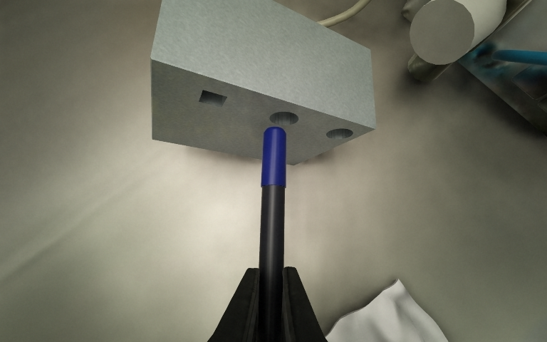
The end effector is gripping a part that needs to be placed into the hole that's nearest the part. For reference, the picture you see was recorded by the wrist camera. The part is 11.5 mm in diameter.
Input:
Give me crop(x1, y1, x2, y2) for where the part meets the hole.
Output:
crop(200, 80, 340, 220)
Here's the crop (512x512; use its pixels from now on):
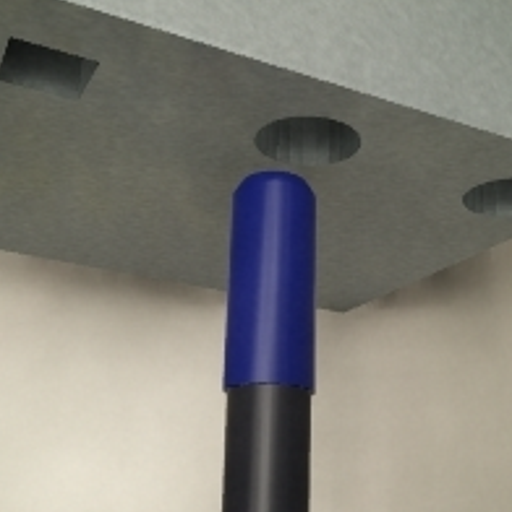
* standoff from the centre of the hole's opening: 9.2 mm
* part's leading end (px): (274, 185)
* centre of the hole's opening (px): (307, 142)
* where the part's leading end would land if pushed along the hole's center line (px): (277, 123)
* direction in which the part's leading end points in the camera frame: [0.03, -0.97, 0.26]
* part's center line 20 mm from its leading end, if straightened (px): (268, 330)
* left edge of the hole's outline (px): (254, 140)
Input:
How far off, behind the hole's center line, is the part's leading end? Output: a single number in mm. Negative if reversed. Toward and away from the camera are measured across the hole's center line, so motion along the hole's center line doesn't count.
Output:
-5.3
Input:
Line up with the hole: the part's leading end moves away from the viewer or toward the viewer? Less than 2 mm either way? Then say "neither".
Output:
away
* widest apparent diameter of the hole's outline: 107 px
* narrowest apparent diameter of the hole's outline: 50 px
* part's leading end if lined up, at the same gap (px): (305, 202)
